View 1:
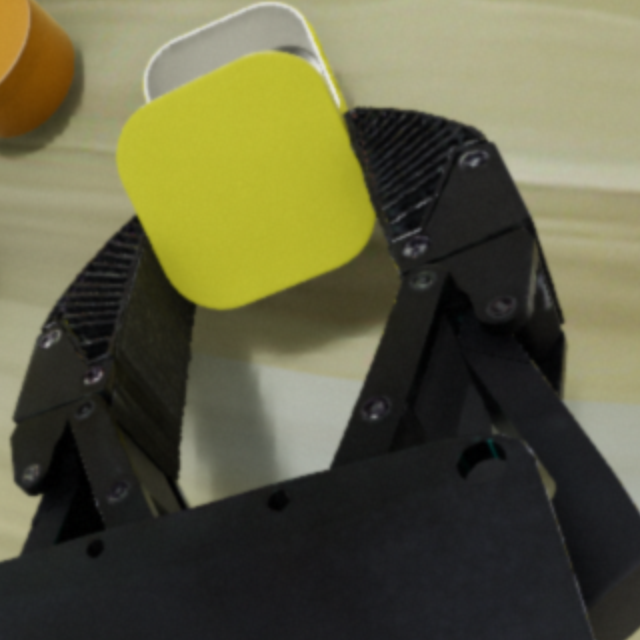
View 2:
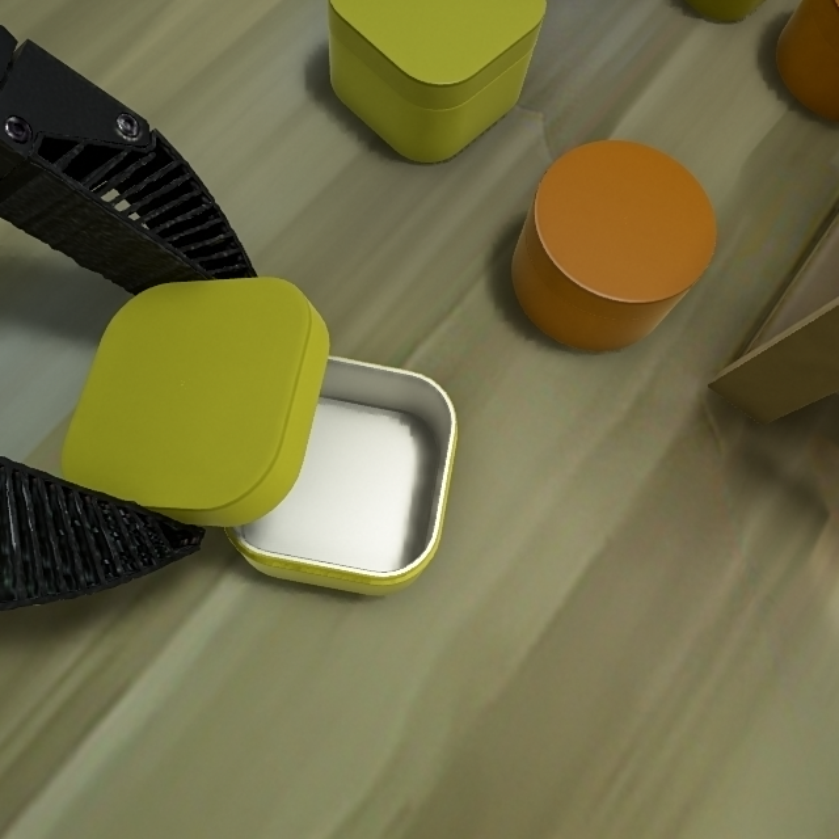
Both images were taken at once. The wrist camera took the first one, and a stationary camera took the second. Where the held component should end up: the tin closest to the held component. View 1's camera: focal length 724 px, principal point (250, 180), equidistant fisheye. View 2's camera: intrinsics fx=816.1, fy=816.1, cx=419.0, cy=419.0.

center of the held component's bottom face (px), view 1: (250, 178)
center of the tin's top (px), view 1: (237, 94)
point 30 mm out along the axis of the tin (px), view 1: (204, 48)
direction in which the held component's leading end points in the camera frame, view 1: [0.17, -0.15, 0.97]
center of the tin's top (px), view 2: (342, 459)
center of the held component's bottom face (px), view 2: (209, 407)
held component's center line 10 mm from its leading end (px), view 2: (184, 387)
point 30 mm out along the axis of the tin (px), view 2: (342, 422)
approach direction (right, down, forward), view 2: [-0.09, 0.31, 0.95]
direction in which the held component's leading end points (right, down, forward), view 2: [0.32, 0.43, 0.84]
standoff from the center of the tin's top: 15.1 mm
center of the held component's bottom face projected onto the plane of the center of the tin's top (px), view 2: (219, 427)
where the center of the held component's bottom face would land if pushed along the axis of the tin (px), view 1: (264, 193)

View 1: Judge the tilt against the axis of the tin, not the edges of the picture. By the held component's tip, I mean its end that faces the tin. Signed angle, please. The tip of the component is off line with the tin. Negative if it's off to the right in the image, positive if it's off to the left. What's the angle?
4°

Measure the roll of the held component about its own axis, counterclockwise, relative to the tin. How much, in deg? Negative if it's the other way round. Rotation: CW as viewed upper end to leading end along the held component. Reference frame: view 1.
1

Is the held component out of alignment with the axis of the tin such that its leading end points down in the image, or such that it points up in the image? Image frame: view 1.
up

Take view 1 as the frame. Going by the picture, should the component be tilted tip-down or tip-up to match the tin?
tip-down

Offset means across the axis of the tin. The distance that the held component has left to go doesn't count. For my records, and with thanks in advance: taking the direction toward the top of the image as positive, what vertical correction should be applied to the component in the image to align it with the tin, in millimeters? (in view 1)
+30.2 mm

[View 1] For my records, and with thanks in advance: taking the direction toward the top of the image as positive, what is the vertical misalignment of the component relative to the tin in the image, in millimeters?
-30.2 mm

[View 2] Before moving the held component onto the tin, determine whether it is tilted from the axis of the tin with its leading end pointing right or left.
right
